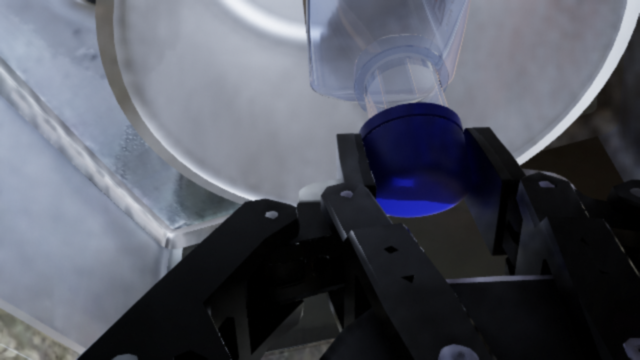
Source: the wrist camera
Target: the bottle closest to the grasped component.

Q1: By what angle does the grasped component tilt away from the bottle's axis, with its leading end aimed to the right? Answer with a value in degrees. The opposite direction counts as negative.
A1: 4
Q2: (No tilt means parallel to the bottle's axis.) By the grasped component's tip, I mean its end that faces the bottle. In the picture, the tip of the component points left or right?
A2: right
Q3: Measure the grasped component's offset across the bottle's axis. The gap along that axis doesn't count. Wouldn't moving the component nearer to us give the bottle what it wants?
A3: No
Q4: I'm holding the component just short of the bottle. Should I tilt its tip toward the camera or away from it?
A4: Away from the camera.
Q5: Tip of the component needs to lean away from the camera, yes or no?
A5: Yes
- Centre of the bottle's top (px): (412, 127)
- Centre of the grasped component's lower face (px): (409, 134)
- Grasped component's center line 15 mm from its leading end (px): (416, 176)
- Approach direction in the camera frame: [-0.08, -0.76, 0.64]
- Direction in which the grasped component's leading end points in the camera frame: [-0.06, -0.86, 0.50]
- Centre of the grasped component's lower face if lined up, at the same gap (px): (415, 139)
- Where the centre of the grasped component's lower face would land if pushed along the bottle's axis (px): (406, 122)
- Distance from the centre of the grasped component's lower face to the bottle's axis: 3.4 mm
